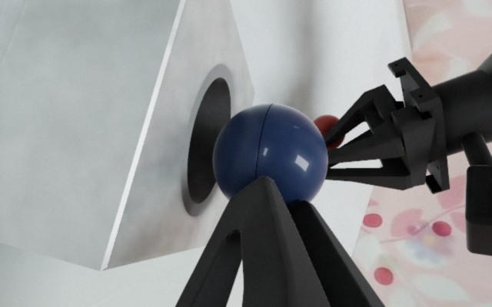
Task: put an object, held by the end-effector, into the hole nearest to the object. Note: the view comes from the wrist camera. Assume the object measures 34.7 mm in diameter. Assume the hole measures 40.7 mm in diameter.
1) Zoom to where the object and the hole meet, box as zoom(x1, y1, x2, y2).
zoom(130, 10, 380, 260)
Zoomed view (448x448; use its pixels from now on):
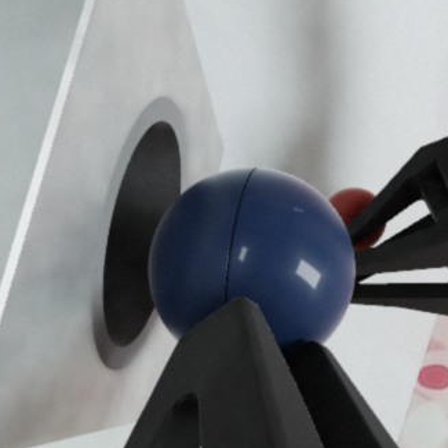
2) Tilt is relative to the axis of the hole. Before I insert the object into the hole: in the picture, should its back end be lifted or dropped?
Dropped
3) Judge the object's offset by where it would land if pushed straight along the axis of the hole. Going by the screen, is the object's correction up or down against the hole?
The correction is up on the screen.
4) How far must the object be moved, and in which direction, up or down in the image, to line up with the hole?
3.9 mm up
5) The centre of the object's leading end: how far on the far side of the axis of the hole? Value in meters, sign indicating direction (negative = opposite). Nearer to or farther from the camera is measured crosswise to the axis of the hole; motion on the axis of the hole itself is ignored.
-0.0001
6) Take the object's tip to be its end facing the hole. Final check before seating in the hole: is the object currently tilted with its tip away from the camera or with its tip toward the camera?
It is tilted with its tip 4.9° away from the camera.
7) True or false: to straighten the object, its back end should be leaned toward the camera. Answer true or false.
false
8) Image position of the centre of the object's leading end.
(155, 258)
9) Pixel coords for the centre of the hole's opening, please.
(148, 235)
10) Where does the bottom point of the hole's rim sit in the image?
(125, 346)
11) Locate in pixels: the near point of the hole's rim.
(109, 225)
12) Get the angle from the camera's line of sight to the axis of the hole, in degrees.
73.8
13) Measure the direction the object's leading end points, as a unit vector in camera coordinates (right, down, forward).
[-0.96, -0.10, 0.26]
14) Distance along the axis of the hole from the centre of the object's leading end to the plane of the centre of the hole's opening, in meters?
0.0022 m
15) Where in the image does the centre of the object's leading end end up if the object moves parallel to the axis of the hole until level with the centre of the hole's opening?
(143, 256)
